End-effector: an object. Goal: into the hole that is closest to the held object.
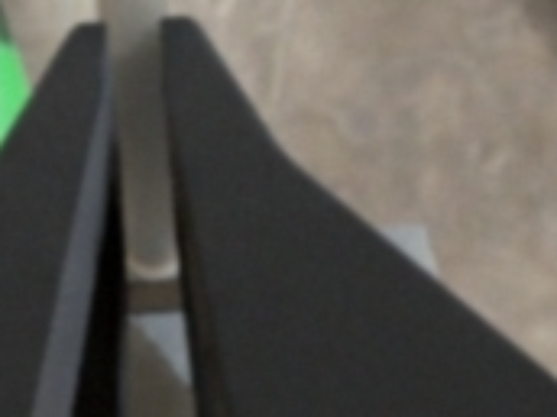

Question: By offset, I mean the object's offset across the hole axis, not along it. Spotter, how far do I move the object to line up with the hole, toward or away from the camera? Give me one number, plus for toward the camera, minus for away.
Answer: -2 mm
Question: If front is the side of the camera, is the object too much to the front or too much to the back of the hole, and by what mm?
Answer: Too much to the front, 2 mm.
